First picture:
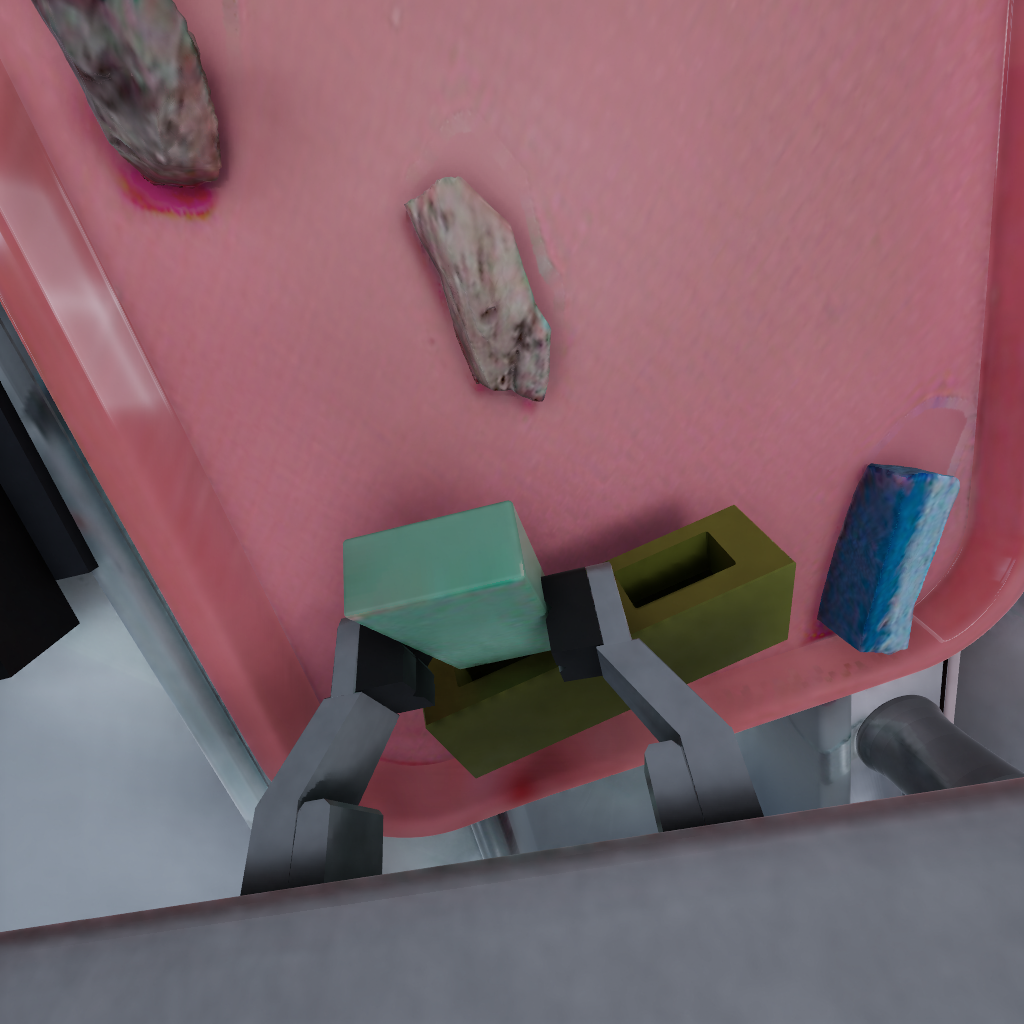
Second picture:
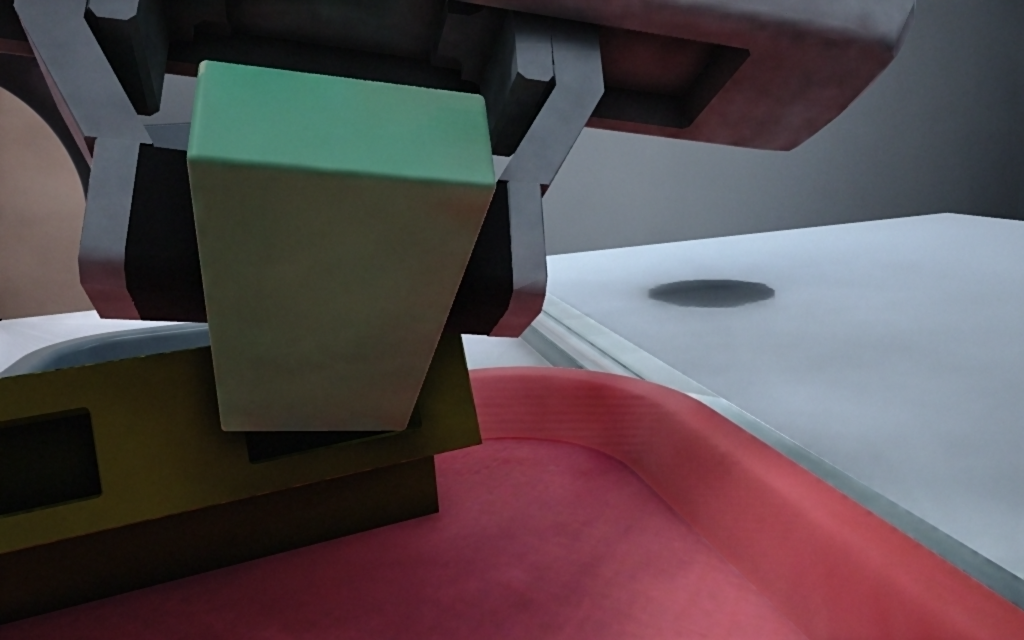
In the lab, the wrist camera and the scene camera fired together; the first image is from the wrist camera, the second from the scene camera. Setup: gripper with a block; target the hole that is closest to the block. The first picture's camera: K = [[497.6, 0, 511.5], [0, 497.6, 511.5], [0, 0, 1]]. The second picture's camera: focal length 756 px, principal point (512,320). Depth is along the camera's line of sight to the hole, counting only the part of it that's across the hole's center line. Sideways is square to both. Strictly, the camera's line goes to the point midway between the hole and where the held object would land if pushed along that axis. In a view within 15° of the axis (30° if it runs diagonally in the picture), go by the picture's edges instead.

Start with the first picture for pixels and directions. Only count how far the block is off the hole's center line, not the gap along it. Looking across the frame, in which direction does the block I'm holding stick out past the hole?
To the right.
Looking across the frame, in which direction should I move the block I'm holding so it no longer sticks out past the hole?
To the left.
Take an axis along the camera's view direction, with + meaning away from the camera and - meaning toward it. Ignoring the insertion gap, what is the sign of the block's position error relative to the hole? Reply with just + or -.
-
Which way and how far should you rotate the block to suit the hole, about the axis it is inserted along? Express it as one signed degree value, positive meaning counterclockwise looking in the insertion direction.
+12°
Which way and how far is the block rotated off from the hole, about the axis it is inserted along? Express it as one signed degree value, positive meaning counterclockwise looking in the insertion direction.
-12°
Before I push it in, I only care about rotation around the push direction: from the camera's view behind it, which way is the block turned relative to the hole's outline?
Clockwise
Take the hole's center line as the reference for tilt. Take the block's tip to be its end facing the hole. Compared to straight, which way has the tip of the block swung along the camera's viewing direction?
Away from the camera
